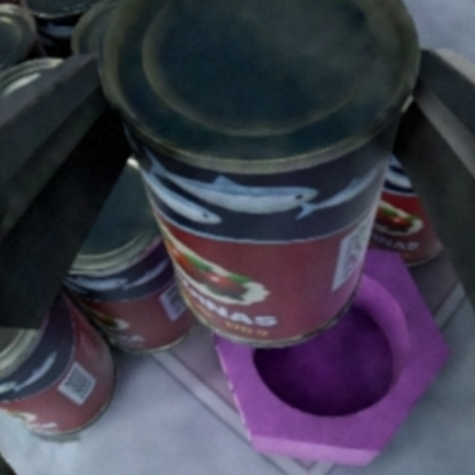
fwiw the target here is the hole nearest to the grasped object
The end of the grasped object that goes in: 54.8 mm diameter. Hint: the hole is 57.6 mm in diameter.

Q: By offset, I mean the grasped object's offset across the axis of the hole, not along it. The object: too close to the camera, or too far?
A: Too far

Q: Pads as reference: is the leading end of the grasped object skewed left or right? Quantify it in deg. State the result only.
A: right, 0.7°

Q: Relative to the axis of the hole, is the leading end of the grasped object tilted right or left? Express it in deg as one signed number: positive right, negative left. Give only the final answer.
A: 0.2
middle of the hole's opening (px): [330, 338]
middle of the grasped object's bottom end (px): [268, 257]
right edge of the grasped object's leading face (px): [363, 266]
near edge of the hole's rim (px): [323, 416]
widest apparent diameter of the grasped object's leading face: 188 px
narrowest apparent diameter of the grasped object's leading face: 169 px
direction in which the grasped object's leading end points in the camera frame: [0.02, 0.56, 0.83]
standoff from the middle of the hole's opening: 49.1 mm
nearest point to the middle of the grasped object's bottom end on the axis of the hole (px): [343, 284]
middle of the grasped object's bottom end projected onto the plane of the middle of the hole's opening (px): [270, 316]
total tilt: 0.6°
